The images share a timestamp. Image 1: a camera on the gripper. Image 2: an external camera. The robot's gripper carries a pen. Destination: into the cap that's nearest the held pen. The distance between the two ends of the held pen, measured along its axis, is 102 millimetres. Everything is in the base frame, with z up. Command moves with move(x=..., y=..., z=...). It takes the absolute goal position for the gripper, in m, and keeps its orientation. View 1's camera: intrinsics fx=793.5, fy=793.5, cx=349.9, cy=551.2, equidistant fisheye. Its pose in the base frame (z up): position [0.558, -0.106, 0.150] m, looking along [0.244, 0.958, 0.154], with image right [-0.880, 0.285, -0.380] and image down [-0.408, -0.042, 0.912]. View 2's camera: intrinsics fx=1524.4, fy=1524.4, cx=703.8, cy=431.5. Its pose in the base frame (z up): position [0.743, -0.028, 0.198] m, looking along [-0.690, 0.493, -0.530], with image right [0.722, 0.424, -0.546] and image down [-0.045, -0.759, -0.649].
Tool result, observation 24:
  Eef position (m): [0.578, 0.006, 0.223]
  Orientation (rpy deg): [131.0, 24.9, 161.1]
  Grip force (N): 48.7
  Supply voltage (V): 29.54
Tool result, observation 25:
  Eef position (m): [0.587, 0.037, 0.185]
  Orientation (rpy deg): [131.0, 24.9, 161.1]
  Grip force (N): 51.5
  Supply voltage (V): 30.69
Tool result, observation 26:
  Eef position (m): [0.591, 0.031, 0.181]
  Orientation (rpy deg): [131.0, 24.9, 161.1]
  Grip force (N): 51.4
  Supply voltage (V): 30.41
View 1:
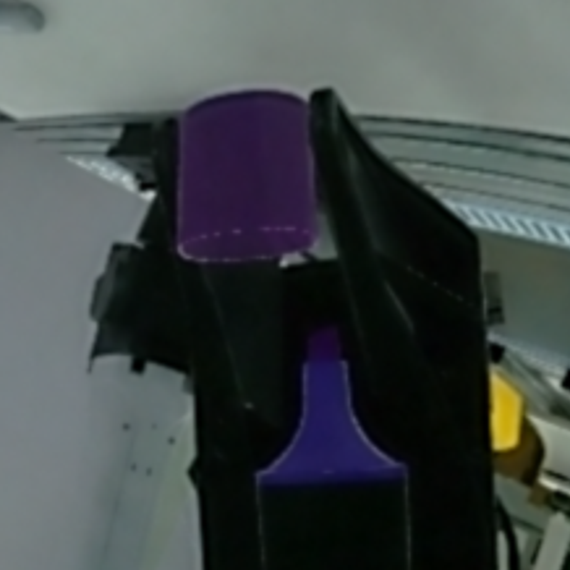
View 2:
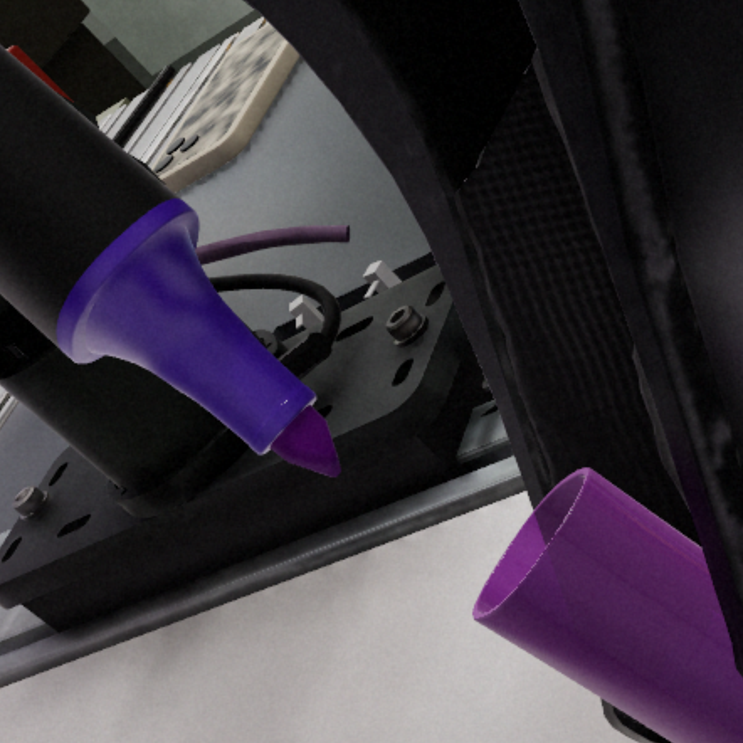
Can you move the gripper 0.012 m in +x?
move(x=0.603, y=0.031, z=0.181)

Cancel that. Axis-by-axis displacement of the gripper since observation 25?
[0.004, -0.006, -0.004]
